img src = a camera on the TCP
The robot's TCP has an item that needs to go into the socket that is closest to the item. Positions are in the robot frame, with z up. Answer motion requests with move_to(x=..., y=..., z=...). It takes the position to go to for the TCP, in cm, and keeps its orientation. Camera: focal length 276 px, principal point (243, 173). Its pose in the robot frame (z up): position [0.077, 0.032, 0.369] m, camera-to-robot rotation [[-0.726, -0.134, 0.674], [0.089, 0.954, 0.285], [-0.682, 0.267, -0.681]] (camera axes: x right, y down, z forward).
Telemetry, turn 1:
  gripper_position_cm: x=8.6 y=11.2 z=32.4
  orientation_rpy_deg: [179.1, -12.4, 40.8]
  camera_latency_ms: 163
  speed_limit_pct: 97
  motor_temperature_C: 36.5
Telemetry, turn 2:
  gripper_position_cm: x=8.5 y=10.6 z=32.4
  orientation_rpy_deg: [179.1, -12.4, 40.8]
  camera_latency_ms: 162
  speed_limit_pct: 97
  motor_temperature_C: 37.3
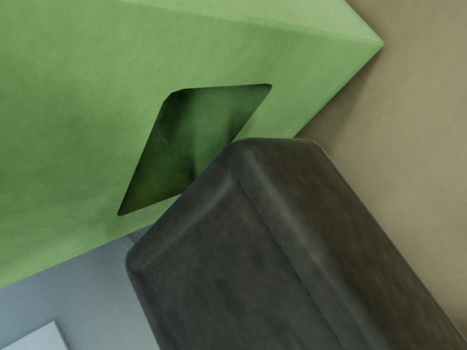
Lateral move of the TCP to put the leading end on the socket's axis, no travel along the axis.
move_to(x=8.8, y=10.9, z=32.0)
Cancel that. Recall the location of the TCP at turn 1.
x=8.6 y=11.2 z=32.4
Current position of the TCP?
x=8.5 y=10.6 z=32.4
